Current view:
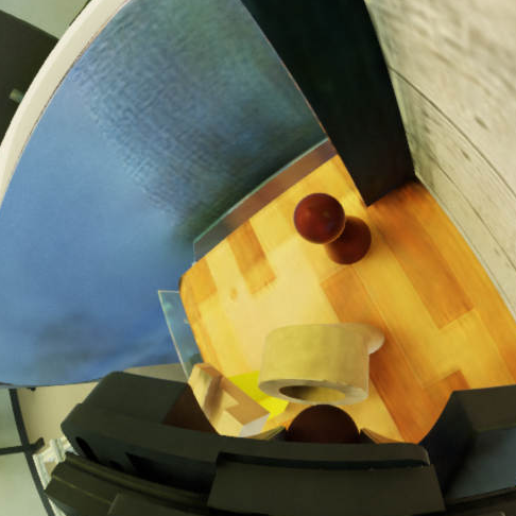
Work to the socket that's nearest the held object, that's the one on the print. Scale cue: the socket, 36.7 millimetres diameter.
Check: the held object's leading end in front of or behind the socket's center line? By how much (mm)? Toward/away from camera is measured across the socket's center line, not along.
Hard to tell from this view: somewhere between 12.0 mm in front and 1.0 mm in front. I'd look again from closer, or from another side.
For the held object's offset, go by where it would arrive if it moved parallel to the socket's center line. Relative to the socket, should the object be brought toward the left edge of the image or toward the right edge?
It should be brought toward the left edge.
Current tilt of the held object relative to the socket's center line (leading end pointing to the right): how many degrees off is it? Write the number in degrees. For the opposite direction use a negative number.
+1
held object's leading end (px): x=326, y=404
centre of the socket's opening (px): x=312, y=394
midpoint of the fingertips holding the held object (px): x=321, y=433
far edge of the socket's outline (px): x=312, y=401
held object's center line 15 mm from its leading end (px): x=323, y=432
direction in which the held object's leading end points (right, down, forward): [0.08, -0.82, 0.57]
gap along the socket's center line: 5.9 mm
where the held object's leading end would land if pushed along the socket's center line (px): x=327, y=394
